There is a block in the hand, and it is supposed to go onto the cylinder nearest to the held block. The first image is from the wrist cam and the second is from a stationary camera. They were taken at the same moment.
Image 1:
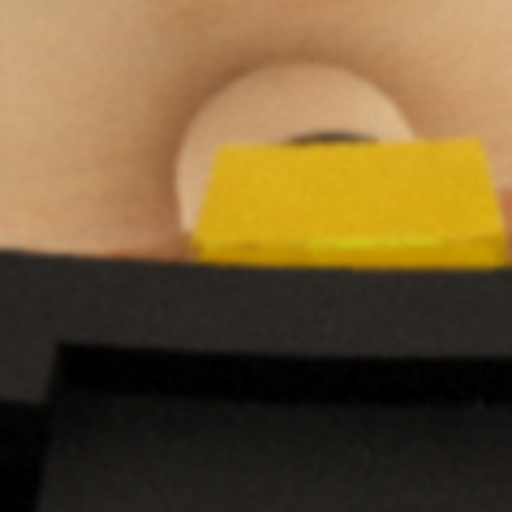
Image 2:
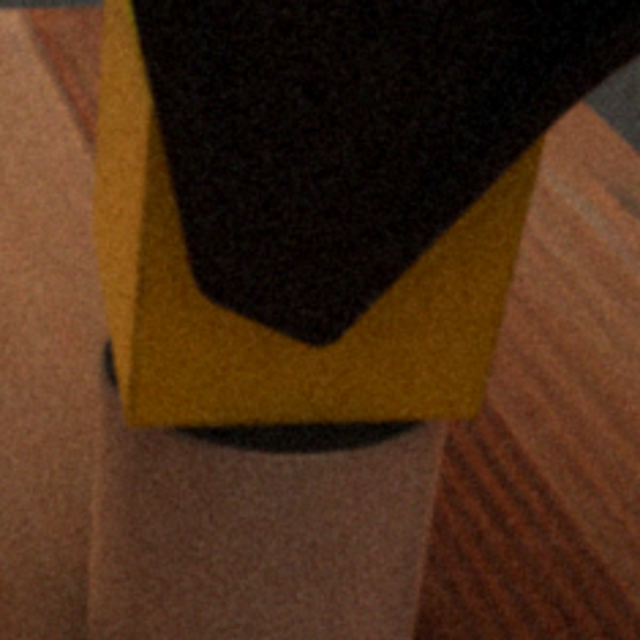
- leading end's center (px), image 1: (352, 264)
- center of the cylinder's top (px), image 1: (327, 256)
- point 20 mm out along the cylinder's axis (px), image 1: (355, 328)
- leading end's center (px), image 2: (275, 321)
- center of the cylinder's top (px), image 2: (275, 361)
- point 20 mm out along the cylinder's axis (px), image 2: (297, 142)
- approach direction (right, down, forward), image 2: [-0.03, 0.81, 0.59]
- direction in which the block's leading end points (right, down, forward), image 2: [-0.04, 0.71, 0.70]
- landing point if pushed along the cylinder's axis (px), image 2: (273, 348)
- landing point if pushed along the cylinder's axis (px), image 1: (348, 256)

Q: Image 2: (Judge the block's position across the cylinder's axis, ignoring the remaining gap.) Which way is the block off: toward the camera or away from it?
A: Away from the camera, 2.3 mm.

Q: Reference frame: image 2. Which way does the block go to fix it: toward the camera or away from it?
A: Toward the camera, 2.3 mm.

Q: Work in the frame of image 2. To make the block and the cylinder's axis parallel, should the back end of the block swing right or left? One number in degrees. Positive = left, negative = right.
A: +2

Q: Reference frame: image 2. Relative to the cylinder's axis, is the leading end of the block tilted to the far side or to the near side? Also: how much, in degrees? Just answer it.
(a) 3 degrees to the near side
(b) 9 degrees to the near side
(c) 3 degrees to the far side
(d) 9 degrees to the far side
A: d

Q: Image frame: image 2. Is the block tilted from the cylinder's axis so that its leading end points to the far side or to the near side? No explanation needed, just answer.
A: far side

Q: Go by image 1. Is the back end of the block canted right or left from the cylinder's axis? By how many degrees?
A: 8 degrees left
